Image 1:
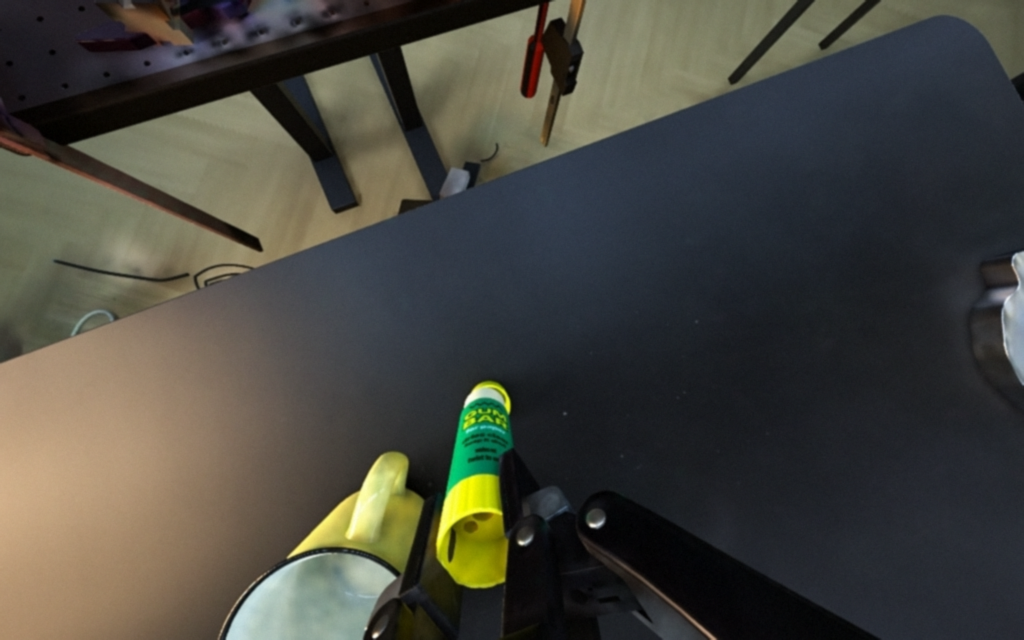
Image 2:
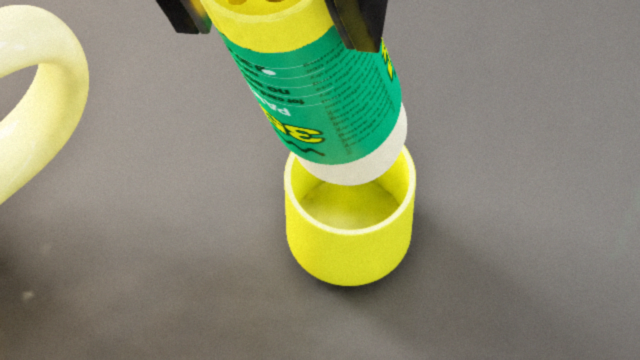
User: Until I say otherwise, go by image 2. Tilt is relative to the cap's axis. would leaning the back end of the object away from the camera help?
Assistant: yes
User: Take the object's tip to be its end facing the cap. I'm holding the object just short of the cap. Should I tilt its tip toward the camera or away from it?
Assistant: Toward the camera.
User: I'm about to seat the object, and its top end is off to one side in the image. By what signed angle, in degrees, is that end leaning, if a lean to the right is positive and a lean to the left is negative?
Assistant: -9°
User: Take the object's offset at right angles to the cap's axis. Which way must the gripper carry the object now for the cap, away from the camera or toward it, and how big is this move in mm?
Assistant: Toward the camera, 4.9 mm.
